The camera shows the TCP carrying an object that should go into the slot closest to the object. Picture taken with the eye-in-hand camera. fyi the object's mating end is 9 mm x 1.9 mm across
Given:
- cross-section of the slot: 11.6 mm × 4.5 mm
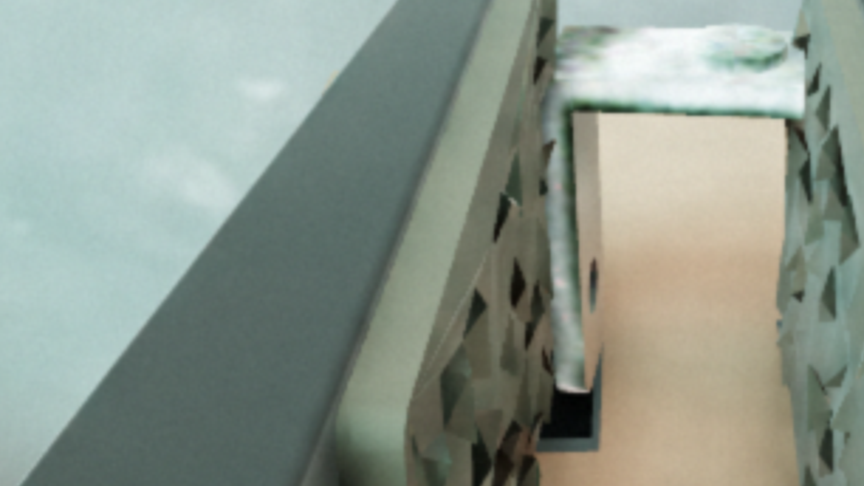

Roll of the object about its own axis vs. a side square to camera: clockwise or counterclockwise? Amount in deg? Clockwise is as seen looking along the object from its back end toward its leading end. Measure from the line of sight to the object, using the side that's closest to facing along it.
10° clockwise
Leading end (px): [582, 364]
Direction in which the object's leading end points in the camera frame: [-0.01, 0.88, 0.48]
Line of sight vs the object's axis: 56°

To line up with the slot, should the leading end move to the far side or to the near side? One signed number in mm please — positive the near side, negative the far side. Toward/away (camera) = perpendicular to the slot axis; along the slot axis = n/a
0.1

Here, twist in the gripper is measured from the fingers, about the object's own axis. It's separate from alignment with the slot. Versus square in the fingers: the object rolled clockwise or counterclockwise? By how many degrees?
5° clockwise
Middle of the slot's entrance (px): [559, 384]
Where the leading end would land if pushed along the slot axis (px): [583, 381]
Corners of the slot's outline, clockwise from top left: [531, 336], [595, 335], [591, 437], [518, 440]

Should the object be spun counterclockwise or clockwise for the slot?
Counterclockwise

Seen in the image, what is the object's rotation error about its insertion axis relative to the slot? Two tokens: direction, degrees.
clockwise 7
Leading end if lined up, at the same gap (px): [558, 367]

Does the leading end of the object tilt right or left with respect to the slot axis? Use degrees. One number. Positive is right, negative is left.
0
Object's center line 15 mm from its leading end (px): [572, 161]
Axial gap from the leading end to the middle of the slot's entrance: 1.4 mm
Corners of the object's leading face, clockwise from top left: [579, 327], [606, 328], [586, 405], [556, 404]
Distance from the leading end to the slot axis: 1.6 mm
